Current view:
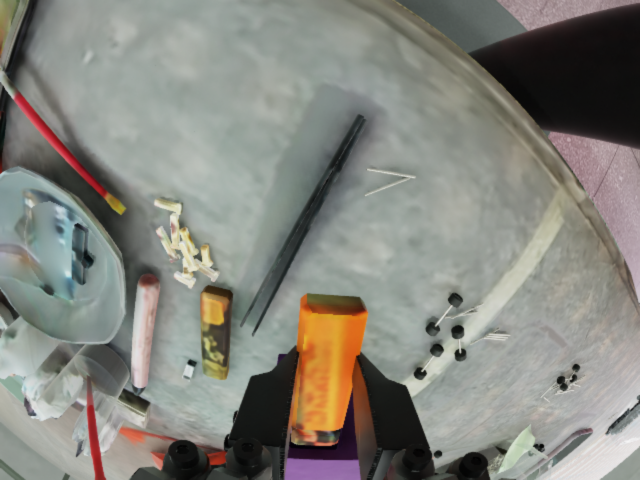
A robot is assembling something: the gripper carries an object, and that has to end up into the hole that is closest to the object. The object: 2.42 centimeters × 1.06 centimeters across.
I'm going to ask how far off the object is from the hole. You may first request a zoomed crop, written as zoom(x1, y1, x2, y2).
zoom(190, 270, 400, 480)
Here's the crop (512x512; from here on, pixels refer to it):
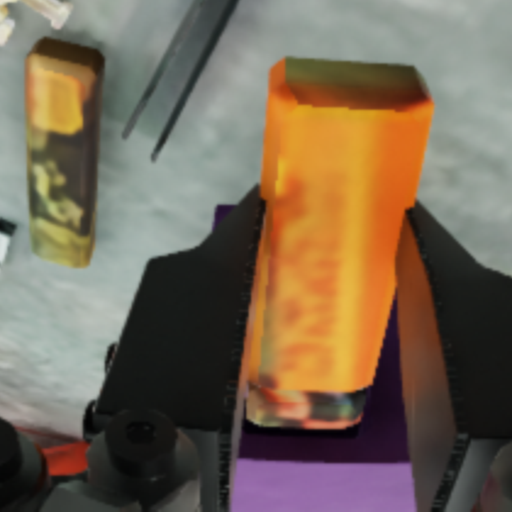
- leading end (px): (302, 413)
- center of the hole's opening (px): (303, 407)
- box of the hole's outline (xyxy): [234, 375, 371, 438]
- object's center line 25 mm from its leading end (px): (313, 339)
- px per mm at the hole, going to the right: 4.8
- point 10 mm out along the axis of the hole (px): (306, 384)
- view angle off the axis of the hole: 29°
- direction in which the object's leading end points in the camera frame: [-0.10, 0.96, 0.27]
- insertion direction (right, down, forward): [-0.06, 0.92, 0.39]
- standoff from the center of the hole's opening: 0.2 cm
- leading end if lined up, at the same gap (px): (304, 404)
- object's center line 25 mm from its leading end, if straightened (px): (307, 351)
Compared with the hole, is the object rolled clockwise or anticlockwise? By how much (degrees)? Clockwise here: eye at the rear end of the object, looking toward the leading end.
2° anticlockwise
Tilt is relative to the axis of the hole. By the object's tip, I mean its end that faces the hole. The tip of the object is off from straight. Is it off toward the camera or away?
toward
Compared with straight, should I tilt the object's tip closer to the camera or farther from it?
Farther from the camera.
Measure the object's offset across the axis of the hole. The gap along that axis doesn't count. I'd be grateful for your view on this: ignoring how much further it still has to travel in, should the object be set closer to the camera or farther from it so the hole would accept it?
farther
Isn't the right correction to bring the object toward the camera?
No
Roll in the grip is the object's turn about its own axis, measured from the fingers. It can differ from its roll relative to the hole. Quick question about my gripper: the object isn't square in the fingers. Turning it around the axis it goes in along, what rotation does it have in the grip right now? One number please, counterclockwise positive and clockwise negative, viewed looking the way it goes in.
4°
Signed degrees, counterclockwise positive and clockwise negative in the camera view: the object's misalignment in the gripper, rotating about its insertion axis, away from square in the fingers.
4°
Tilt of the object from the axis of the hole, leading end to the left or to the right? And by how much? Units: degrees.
2° left
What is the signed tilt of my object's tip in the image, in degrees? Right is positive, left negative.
-2°
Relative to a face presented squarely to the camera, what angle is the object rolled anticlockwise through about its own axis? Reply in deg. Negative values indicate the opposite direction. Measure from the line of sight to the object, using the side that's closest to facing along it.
8
